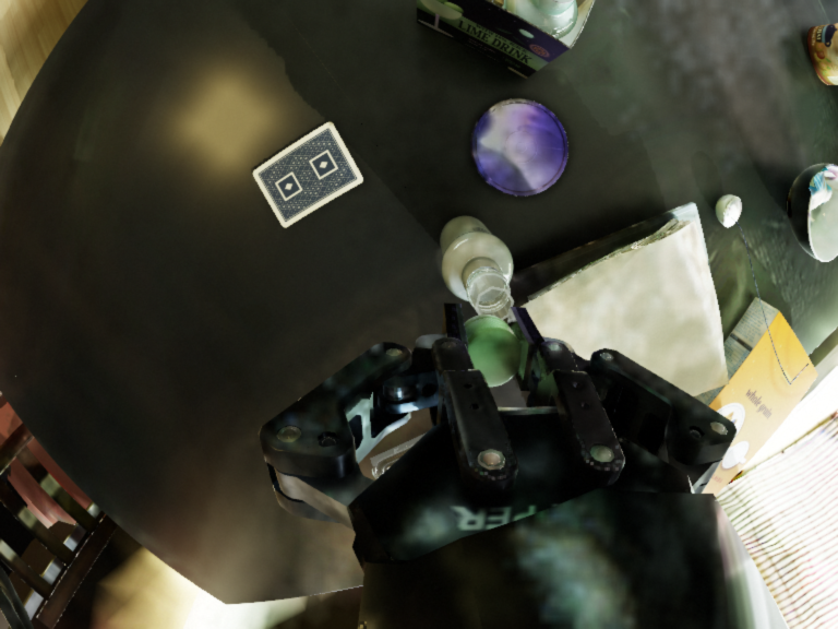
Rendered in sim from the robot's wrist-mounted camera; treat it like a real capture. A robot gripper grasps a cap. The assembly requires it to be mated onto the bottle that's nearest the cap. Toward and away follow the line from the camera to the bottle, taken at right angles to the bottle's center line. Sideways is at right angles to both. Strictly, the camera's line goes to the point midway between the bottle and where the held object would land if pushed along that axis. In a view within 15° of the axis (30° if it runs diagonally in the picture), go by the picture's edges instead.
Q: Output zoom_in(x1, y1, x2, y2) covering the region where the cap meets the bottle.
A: zoom_in(380, 240, 530, 390)
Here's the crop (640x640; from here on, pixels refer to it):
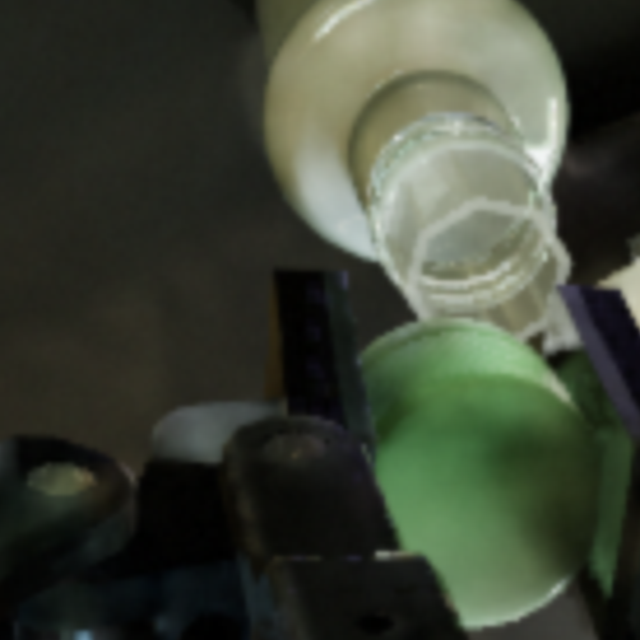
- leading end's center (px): (443, 432)
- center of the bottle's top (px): (488, 277)
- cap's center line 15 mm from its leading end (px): (465, 479)
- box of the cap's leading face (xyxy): [325, 316, 559, 543]
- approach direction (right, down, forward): [0.01, -0.39, 0.92]
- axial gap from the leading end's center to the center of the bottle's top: 28.7 mm
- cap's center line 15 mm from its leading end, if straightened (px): (464, 503)
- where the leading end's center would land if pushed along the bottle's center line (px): (410, 322)
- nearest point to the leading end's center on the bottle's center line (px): (533, 381)
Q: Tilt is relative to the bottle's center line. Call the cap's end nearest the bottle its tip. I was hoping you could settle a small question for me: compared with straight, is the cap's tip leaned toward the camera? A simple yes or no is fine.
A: No
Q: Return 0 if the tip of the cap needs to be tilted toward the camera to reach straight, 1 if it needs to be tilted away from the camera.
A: 0
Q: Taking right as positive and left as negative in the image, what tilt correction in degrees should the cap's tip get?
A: 4°
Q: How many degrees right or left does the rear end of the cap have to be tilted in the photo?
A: 4° left.
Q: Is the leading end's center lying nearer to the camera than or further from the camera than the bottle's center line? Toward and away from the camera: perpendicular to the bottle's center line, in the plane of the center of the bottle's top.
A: further
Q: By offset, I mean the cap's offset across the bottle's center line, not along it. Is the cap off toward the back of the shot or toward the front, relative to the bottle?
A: Toward the back
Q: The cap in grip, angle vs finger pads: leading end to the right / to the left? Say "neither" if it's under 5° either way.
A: neither
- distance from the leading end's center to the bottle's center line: 10.8 mm
